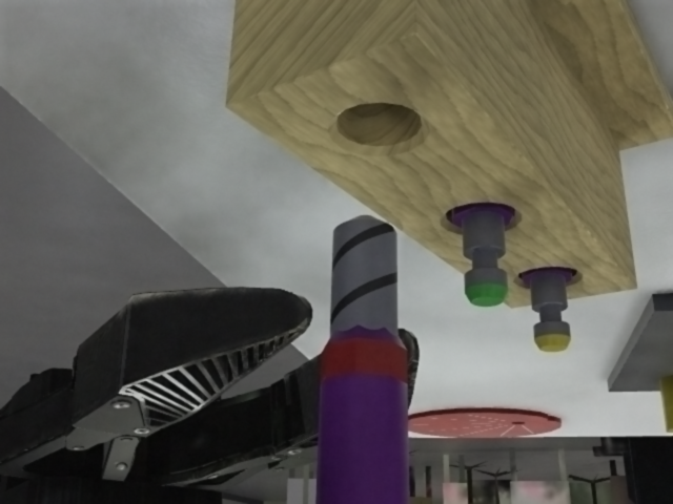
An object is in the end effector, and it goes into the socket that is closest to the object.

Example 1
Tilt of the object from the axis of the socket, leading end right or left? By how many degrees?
Left, 0.1°

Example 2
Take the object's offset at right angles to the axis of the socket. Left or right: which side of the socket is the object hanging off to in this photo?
left

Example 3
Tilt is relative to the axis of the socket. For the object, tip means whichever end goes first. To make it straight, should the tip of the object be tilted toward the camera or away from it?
The tip should be tilted 3.4° toward the camera.

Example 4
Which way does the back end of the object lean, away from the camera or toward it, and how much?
Toward the camera, 3.4 degrees.

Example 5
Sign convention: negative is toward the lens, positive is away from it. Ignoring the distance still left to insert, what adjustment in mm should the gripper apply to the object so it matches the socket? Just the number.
-3.9

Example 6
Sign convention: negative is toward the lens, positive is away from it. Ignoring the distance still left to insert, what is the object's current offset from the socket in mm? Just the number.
3.9
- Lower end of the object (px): [365, 219]
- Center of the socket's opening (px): [378, 131]
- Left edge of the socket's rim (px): [330, 131]
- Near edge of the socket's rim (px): [379, 104]
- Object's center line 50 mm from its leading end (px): [362, 495]
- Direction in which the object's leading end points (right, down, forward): [0.03, -0.90, 0.43]
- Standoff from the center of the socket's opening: 17.1 mm
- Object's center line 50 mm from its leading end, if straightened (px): [361, 496]
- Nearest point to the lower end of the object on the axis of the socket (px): [378, 211]
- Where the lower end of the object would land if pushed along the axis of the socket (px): [366, 141]
